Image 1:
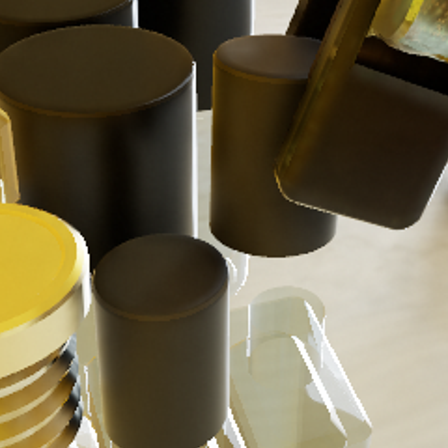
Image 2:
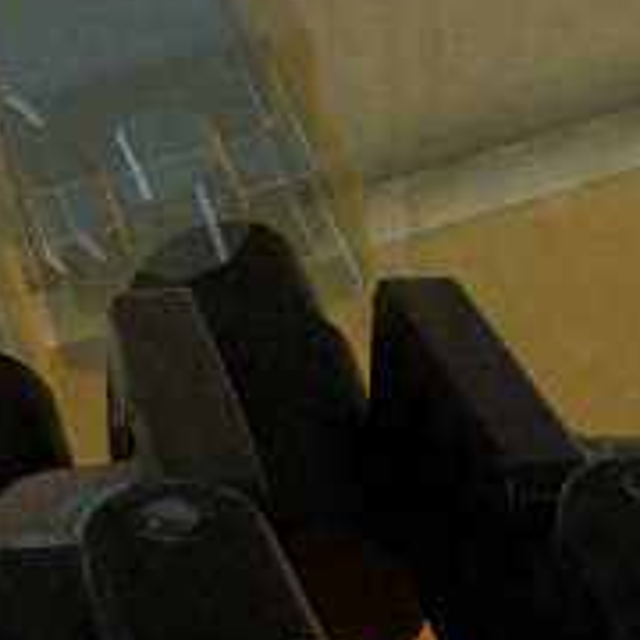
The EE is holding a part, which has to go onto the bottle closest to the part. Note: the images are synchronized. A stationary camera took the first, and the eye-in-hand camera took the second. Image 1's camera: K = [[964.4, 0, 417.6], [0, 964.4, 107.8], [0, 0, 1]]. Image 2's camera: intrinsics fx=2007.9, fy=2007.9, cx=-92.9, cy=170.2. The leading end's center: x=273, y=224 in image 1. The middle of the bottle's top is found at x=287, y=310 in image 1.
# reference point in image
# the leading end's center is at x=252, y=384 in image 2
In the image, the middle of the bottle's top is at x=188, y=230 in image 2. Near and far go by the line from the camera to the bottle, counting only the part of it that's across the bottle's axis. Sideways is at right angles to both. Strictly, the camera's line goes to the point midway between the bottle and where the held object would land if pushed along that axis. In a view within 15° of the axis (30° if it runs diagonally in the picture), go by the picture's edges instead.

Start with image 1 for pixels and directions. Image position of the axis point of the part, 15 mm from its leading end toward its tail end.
x=278, y=134

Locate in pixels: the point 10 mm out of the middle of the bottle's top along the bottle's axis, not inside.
x=289, y=262

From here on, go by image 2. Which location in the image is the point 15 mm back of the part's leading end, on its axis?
x=283, y=506

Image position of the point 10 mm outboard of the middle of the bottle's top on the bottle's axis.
x=216, y=300

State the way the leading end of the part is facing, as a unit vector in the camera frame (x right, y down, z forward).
[-0.04, -0.61, 0.79]

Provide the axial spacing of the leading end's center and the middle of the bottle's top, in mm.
18.5

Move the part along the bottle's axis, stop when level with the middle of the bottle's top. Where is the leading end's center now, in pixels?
x=198, y=250

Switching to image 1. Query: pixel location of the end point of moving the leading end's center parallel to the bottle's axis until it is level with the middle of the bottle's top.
x=270, y=317

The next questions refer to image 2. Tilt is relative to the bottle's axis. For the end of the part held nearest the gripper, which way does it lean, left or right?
left

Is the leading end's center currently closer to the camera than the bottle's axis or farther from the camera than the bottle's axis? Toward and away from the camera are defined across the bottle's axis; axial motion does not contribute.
Farther

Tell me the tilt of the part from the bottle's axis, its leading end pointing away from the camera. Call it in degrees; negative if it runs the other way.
4

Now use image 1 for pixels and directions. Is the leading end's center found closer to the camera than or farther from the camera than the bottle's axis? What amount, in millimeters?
1.6 mm closer
